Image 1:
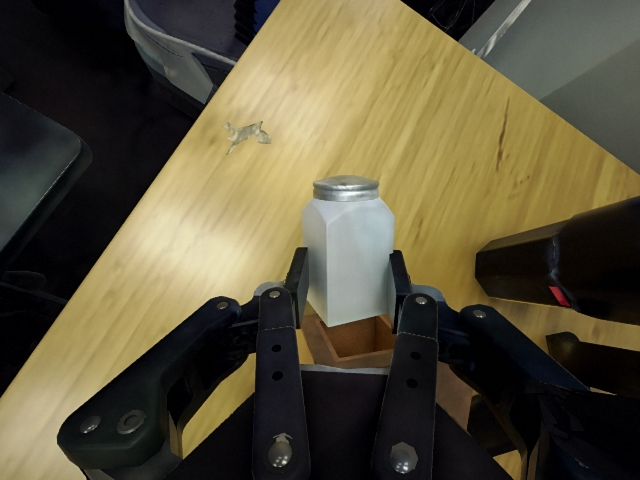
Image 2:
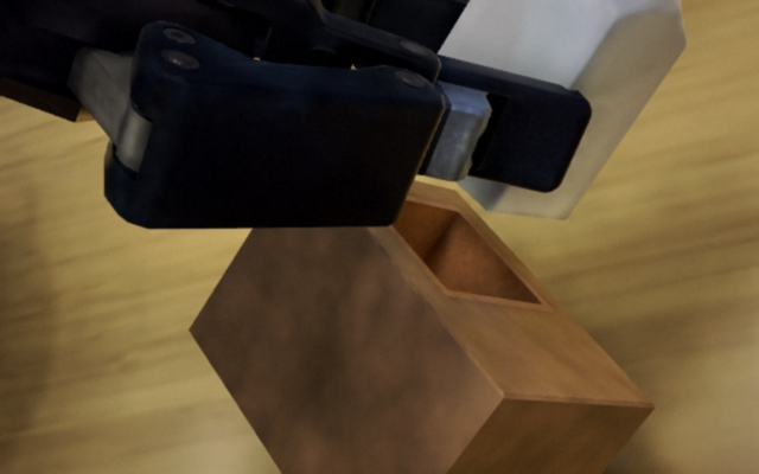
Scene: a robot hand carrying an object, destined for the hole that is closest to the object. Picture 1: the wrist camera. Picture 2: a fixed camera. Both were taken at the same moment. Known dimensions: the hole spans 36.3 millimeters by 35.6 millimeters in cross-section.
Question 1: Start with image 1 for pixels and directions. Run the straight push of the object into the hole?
Not yet. Turn the object 6° clockwise, as seen from its back end. Shift the object 0.0084 m right. Then push it straight in.
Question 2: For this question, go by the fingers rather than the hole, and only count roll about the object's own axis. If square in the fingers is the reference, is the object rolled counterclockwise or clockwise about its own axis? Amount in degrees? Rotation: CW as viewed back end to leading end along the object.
27° counterclockwise
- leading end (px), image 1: [345, 304]
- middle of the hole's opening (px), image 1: [359, 332]
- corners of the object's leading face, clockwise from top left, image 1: [304, 297], [358, 286], [390, 313], [327, 328]
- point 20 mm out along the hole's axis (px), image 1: [361, 299]
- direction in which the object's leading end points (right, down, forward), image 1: [0.02, 0.96, 0.29]
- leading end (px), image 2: [480, 174]
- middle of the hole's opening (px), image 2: [453, 247]
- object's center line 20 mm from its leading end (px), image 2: [526, 104]
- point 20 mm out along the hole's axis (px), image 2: [500, 180]
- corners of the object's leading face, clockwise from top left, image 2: [391, 125], [474, 140], [566, 222], [487, 213]
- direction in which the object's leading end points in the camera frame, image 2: [-0.50, 0.79, 0.35]
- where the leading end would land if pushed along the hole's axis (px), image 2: [442, 228]
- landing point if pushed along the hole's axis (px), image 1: [344, 332]
